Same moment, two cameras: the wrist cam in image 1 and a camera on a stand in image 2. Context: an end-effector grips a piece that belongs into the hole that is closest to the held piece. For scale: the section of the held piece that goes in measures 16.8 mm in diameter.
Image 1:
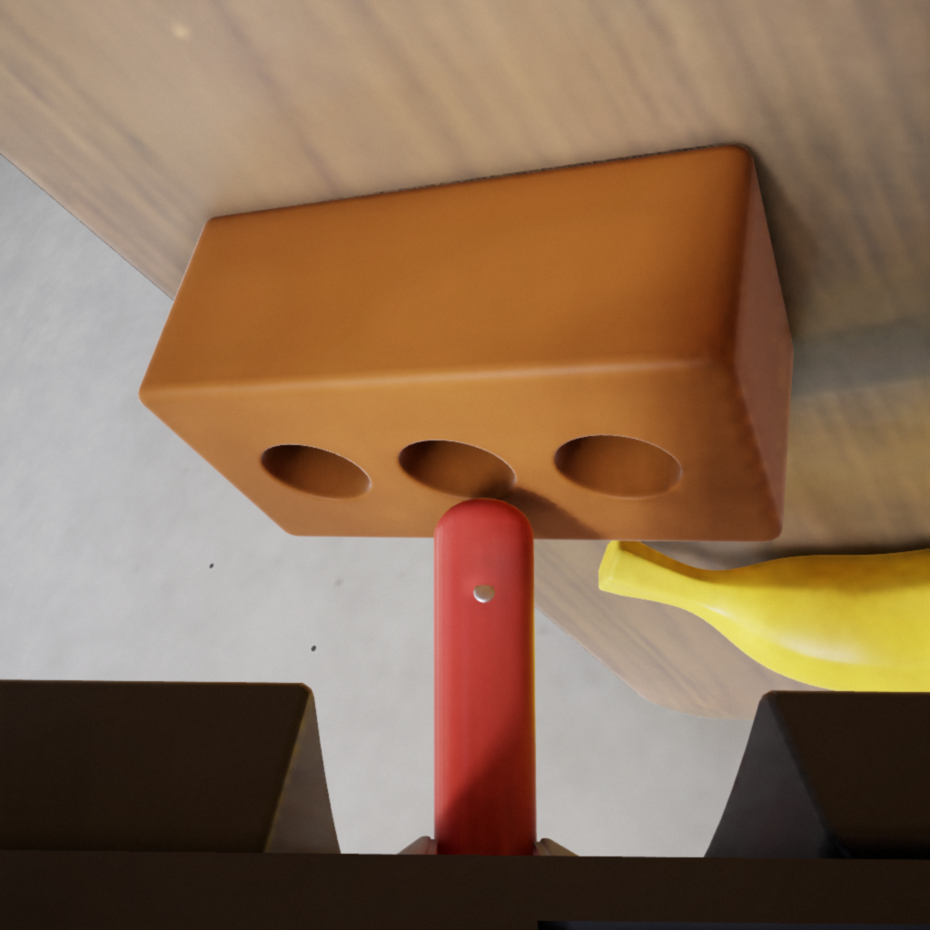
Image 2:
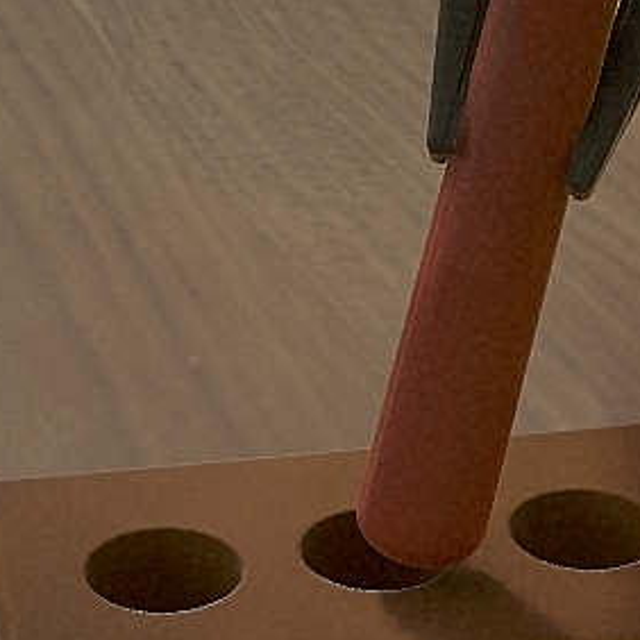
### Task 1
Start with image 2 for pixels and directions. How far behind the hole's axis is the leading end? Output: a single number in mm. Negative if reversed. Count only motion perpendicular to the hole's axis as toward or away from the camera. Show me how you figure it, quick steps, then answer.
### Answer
Image 2: leading end at (412, 551), hole at (378, 549)
Image 1: leading end at (483, 506), hole at (456, 471)
Let g be the gap along the axis, d the offset away from image 2's camera, and s the offset to the right in image 2
s ≈ 4.4 mm
In image 2 it looks -0.1 mm out along the axis: 0.85 g + 0.53 d = -0.1
In image 1 it looks 5.0 mm out along the axis: 0.89 g - 0.44 d - 0.11 s = 5.0
Solving: g = 3.4 mm, d = -5.6 mm
Final answer: -5.6
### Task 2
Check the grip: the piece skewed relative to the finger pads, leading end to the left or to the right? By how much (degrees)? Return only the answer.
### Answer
0 degrees
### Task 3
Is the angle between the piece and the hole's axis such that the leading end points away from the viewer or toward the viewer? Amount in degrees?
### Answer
away, 1 degree
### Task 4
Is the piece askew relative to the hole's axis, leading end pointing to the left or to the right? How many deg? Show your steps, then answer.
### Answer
Leading end at (412, 551)
50 mm back along its center line: (499, 212)
If it were straight, that would be at (427, 200)
The difference has a component of 72.2 px to the right
At about 8.3 px/mm, that's 72.2 / 8.3 = 8.7 mm
Its rear end leans asin(8.7 / 50) = 10° that way, so its leading end points to the left
Final answer: left, 10 degrees
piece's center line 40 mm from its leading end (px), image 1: (484, 741)
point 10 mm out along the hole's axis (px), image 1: (445, 524)
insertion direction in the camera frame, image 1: [0.18, -0.87, 0.46]
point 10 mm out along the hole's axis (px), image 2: (380, 483)
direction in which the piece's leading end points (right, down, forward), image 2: [-0.24, 0.83, 0.50]
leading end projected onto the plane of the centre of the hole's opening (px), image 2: (411, 573)
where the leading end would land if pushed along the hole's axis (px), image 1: (486, 489)
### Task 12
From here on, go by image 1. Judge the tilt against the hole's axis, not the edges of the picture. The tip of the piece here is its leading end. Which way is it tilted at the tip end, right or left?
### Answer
left
